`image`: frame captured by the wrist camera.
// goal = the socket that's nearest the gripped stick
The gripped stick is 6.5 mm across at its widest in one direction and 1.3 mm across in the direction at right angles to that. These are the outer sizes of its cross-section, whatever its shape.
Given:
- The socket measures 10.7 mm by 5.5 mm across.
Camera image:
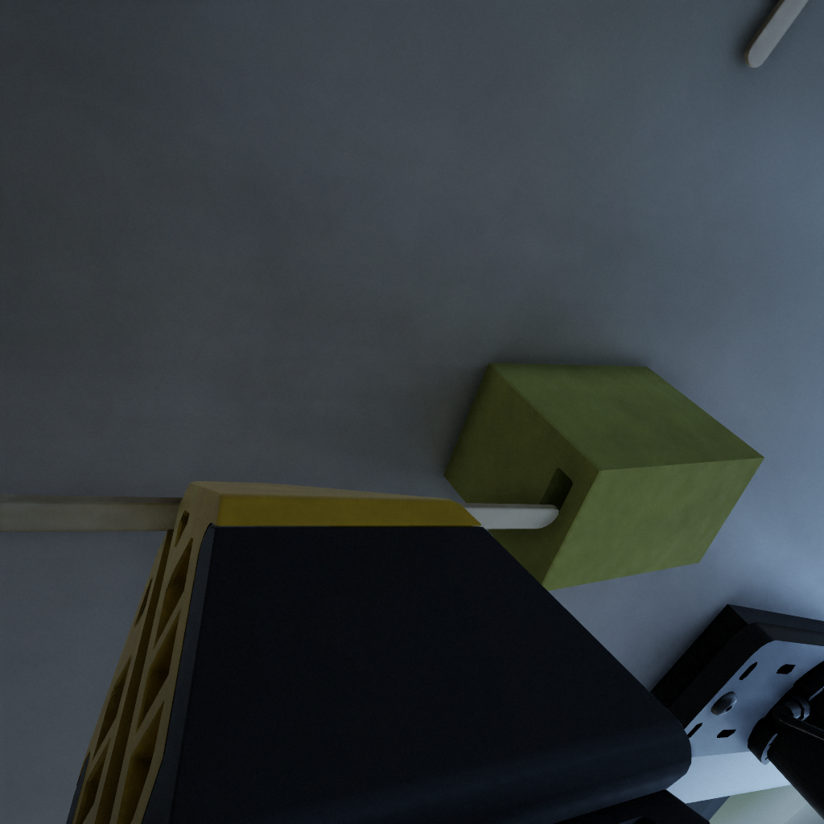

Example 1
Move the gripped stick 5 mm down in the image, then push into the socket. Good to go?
No. That move goes the wrong way. Swing the gripped stick's back end 5 degrees down in the image and 4 degrees away from the camera, pivoting on its leading end. Roll it 10 degrees counterclockwise, as seen from its back end. Shift the gripped stick 5 mm up in the image. Then slide it straight in.

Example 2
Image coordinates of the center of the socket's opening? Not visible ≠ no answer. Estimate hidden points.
(555, 494)

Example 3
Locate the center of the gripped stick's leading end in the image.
(554, 516)

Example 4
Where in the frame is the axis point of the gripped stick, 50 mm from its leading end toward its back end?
(351, 515)

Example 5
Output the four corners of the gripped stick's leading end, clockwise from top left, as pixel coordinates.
(560, 505), (563, 510), (548, 527), (545, 523)

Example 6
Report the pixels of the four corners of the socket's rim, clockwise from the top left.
(557, 466), (573, 482), (553, 522), (538, 506)

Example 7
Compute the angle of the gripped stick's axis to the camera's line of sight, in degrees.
43 degrees

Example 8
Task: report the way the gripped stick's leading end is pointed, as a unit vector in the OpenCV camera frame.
[0.80, 0.08, 0.60]

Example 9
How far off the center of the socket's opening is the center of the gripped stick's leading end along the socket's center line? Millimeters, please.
1 mm

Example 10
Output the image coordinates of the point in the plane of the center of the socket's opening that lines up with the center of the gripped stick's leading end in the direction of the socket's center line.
(558, 516)

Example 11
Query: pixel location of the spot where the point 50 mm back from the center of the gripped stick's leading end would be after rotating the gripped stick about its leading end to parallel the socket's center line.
(343, 541)
